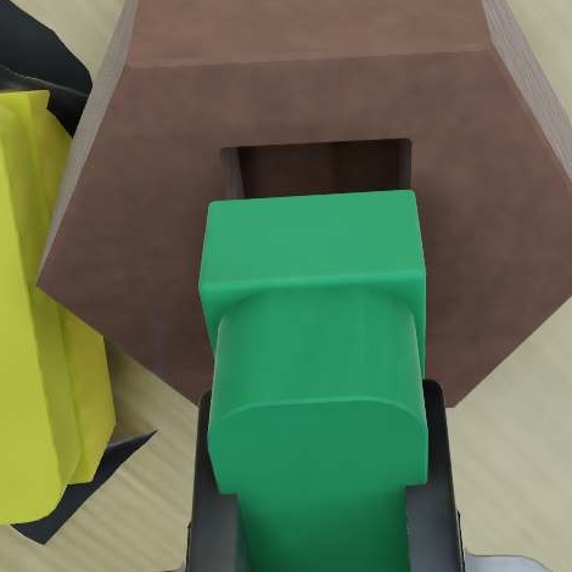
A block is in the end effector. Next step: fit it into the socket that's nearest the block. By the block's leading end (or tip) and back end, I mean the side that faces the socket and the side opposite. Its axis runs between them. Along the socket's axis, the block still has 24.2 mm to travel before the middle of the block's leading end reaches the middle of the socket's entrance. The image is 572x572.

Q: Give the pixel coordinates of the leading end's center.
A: (325, 341)

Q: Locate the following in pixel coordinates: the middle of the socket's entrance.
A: (324, 273)

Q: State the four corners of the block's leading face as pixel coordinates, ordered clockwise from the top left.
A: (207, 201), (415, 189), (414, 447), (257, 455)

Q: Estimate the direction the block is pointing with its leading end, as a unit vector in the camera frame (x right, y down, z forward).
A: [-0.02, -0.70, 0.72]

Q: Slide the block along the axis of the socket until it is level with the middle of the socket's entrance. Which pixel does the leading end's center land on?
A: (321, 243)

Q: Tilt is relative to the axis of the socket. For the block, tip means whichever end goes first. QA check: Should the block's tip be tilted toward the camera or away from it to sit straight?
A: The tip should be tilted 5° toward the camera.

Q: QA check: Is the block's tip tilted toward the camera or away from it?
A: The tip is tilted 5° away from the camera.

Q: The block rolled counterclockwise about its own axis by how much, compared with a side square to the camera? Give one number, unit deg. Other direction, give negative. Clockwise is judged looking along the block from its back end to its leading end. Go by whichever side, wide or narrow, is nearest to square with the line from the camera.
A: 3

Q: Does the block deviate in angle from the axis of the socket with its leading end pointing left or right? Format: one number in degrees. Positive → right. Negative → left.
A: 1

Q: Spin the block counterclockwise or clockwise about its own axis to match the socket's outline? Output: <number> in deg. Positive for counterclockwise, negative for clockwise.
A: -1

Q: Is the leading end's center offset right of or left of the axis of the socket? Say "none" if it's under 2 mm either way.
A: none

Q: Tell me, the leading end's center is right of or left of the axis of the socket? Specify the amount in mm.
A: 0.3 mm left

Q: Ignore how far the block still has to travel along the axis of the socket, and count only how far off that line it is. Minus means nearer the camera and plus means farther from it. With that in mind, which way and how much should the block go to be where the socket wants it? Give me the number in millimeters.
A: +8.2 mm

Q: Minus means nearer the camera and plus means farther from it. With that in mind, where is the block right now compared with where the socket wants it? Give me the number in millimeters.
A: -8.2 mm
